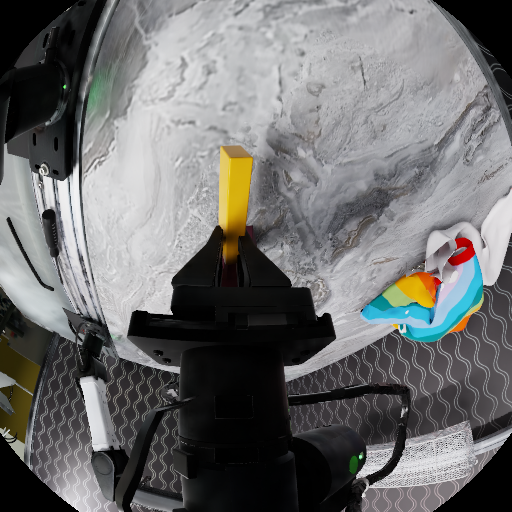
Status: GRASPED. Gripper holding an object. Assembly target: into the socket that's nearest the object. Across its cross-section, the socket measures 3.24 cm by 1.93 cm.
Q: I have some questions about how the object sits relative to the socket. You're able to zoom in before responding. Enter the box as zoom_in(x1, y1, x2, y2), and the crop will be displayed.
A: zoom_in(120, 120, 330, 330)
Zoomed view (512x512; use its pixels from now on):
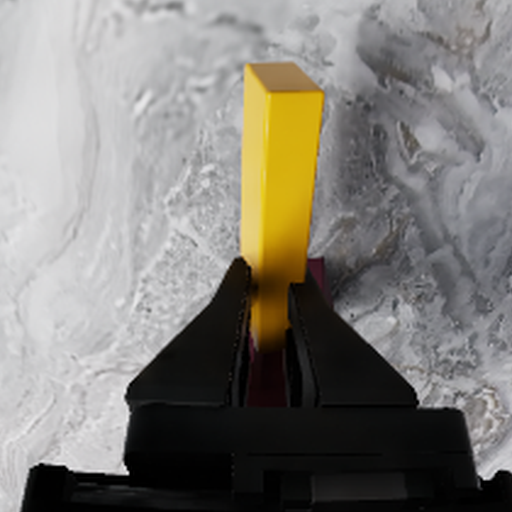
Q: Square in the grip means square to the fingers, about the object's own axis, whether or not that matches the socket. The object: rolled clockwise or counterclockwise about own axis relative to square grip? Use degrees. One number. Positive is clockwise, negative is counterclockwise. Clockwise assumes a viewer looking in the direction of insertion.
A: -14.8
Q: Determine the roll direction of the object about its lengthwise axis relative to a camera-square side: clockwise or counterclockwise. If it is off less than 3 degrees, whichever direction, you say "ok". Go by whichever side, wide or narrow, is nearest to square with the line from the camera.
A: counterclockwise
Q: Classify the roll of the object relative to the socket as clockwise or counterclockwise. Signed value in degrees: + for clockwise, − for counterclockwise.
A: -18.2
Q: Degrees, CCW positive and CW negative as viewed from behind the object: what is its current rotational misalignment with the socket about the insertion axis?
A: 18.2°
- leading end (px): (268, 324)
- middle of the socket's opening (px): (277, 354)
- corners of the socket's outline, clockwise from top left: (256, 327), (304, 321), (302, 385), (248, 391)
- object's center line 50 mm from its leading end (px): (274, 201)
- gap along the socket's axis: 15.2 mm
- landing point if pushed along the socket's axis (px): (278, 353)
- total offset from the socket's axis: 0.7 mm
